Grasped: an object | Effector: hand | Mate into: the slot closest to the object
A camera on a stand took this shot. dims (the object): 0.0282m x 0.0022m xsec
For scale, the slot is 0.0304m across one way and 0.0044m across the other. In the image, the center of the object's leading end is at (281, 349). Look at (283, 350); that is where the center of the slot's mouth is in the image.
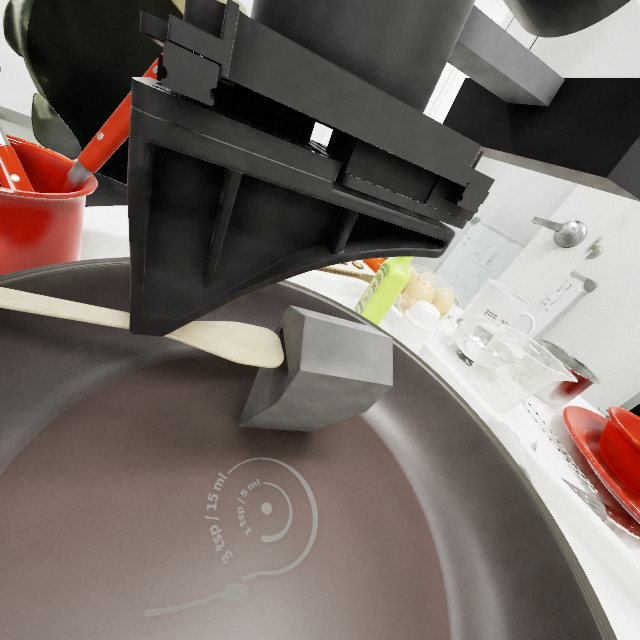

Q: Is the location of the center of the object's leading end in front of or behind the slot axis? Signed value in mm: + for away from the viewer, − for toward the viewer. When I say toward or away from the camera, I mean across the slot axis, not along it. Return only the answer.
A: 0.6
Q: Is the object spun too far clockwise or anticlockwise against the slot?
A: anticlockwise
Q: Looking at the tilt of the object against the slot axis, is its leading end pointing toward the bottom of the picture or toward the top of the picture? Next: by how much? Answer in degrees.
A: Up, 0.5°
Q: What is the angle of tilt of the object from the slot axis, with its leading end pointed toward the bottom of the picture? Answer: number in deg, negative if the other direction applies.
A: -0.5
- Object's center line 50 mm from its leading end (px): (173, 329)
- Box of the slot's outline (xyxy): [279, 326, 288, 378]
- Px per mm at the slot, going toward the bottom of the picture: 2.0
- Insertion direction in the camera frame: [0.87, 0.22, 0.44]
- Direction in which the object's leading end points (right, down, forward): [0.87, 0.21, 0.44]
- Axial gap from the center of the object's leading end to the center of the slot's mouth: 0.9 mm
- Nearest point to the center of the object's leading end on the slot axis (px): (282, 350)
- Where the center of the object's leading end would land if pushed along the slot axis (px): (283, 349)
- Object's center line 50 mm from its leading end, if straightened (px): (174, 328)
